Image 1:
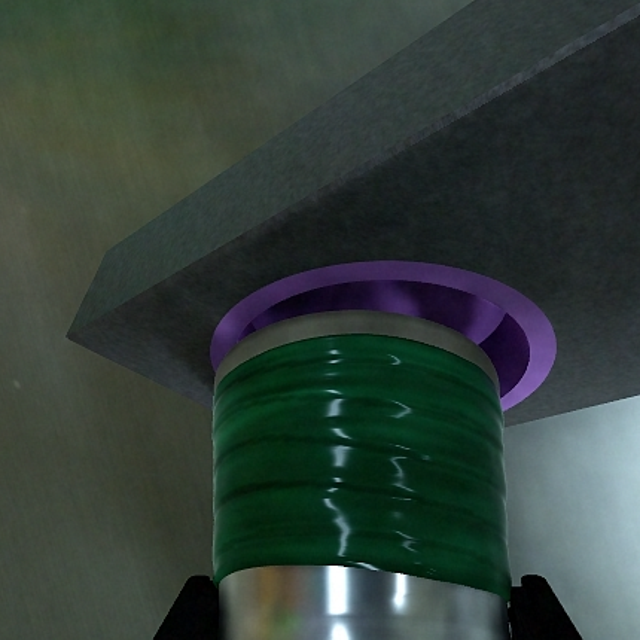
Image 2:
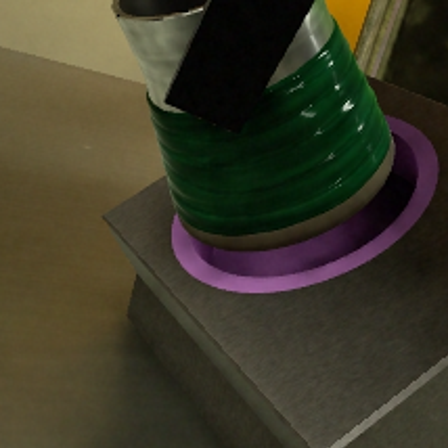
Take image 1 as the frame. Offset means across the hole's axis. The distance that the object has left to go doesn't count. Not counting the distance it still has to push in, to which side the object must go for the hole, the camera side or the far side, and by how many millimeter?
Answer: To the camera side, 3.3 mm.

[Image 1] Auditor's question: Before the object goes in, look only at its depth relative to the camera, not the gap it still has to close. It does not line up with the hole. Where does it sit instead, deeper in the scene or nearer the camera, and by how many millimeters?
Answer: Deeper in the scene, 3.3 mm

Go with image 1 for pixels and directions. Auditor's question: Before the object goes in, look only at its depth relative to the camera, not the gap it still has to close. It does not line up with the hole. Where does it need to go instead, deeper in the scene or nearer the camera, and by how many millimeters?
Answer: Nearer the camera, 3.3 mm

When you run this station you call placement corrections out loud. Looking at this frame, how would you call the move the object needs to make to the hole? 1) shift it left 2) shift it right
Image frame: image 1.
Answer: 2

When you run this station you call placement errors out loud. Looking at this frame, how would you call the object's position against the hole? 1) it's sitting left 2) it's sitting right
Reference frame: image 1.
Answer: 1

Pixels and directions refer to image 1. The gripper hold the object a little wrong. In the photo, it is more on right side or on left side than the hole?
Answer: Left side
